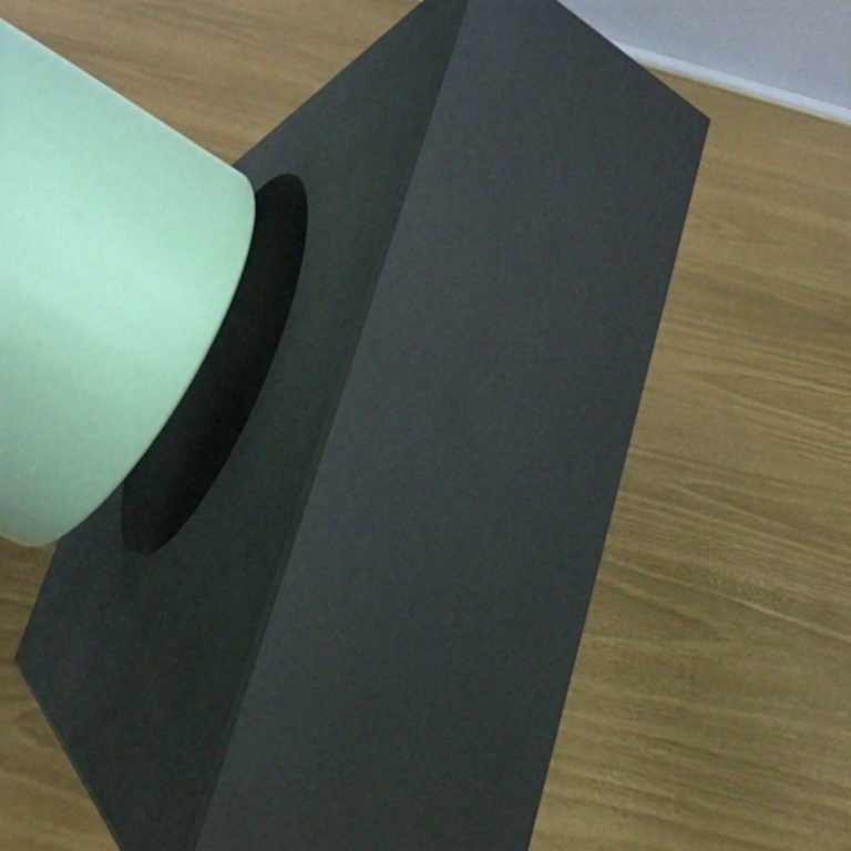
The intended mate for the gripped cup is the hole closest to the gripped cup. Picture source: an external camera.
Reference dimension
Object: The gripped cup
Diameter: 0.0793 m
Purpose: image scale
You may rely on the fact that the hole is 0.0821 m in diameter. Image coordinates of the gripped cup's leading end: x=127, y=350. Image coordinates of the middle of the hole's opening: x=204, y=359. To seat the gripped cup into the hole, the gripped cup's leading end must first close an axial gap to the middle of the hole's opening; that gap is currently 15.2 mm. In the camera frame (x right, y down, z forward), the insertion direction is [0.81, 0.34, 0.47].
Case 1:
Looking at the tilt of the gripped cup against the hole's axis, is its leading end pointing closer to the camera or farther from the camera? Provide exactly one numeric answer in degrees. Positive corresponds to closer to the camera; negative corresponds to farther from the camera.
-6
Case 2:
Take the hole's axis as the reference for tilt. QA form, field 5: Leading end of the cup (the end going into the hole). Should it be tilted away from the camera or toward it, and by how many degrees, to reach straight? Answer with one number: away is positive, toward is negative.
-6°
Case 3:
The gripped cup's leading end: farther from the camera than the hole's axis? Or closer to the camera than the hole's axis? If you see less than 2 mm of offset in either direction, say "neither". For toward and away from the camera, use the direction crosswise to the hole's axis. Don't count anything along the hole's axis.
Closer
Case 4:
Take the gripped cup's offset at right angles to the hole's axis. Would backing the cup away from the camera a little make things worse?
No
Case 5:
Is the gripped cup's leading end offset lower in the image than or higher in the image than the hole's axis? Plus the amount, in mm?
4.0 mm lower
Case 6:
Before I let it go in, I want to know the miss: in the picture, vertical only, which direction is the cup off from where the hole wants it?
Down
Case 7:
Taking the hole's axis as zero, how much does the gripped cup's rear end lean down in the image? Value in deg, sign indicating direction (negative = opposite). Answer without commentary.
-8
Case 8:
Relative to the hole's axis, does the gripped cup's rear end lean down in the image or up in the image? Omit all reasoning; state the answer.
Up
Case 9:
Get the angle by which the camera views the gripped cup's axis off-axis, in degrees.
75
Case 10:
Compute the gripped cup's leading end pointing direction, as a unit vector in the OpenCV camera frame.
[0.71, 0.44, 0.55]
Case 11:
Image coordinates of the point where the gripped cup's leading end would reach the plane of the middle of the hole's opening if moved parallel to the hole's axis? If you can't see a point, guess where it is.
x=203, y=380
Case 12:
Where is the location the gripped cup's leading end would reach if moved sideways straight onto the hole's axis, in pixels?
x=131, y=329
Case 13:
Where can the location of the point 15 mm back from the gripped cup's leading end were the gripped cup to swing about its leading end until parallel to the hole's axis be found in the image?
x=45, y=318
